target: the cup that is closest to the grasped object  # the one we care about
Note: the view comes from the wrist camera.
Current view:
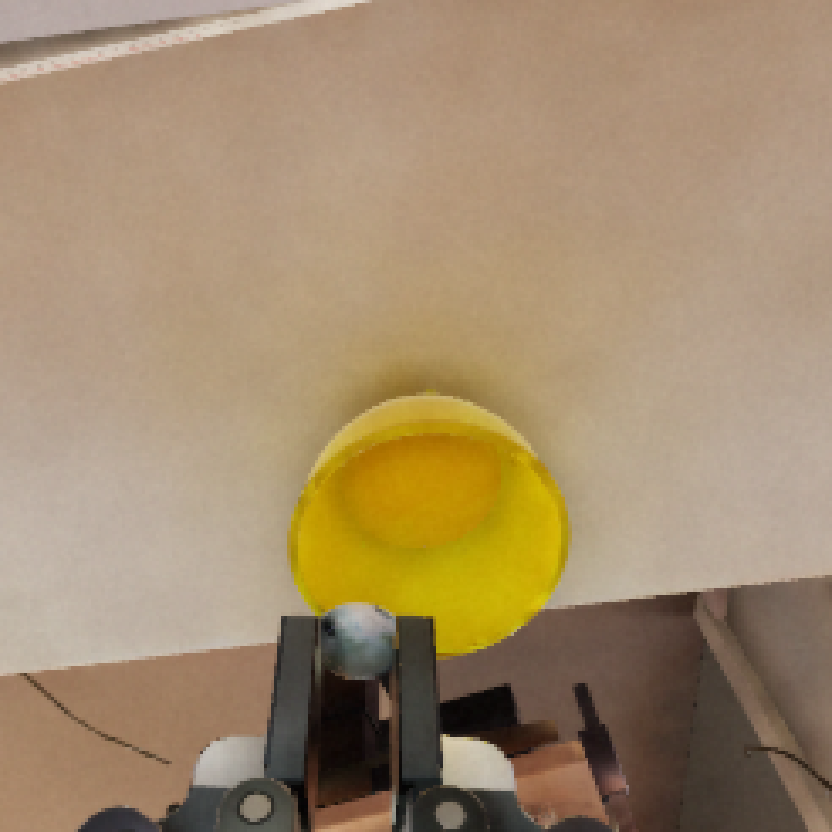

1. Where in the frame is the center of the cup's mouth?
(428, 555)

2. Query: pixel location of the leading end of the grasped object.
(359, 630)

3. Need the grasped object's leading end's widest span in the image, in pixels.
86 px

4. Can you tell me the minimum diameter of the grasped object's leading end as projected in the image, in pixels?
62 px

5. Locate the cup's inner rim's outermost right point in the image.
(559, 550)

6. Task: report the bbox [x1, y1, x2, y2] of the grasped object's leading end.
[316, 598, 402, 660]

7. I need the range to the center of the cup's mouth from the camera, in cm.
15.9 cm

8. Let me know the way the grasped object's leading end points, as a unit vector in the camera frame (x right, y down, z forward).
[0.02, -0.67, 0.74]

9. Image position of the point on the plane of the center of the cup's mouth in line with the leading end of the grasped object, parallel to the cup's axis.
(360, 595)

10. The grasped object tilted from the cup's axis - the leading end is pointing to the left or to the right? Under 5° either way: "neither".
neither

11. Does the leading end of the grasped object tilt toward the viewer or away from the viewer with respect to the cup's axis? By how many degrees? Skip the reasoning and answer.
toward, 3.6°

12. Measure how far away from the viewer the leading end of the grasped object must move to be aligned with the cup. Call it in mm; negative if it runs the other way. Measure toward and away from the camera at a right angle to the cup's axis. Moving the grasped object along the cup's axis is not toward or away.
-10

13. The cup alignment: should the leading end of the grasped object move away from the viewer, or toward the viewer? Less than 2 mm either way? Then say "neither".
toward

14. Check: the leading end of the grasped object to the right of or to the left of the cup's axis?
left

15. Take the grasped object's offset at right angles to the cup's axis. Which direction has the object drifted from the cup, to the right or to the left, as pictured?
It has drifted to the left.
